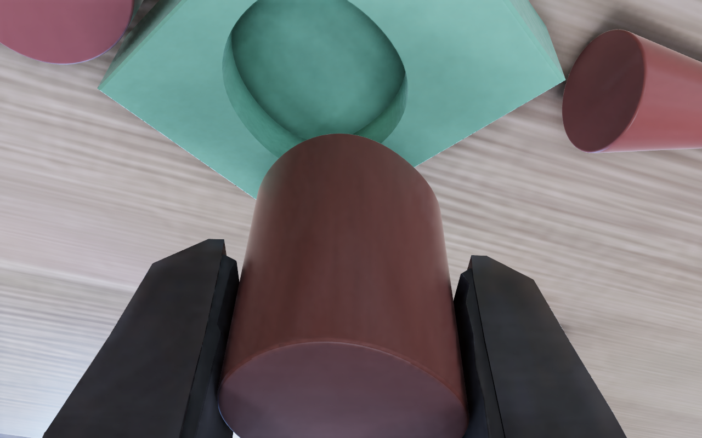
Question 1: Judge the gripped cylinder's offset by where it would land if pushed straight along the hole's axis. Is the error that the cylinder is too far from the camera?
Yes
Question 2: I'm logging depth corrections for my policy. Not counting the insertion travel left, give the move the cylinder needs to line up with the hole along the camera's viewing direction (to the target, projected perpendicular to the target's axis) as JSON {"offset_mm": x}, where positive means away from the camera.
{"offset_mm": -13}
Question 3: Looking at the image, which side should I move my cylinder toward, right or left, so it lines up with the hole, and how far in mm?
Left, 8 mm
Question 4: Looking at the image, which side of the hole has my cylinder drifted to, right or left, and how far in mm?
Right, 8 mm
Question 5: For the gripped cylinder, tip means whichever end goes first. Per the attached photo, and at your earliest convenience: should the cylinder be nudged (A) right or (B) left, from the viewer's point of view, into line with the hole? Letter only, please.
B
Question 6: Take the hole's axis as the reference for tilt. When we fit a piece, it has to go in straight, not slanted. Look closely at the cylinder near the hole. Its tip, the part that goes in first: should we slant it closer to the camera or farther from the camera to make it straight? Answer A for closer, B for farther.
A
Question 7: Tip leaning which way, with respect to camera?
Away from the camera.
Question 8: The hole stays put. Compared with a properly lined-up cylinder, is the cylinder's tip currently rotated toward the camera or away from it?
The tip is rotated 3.2° away from the camera.
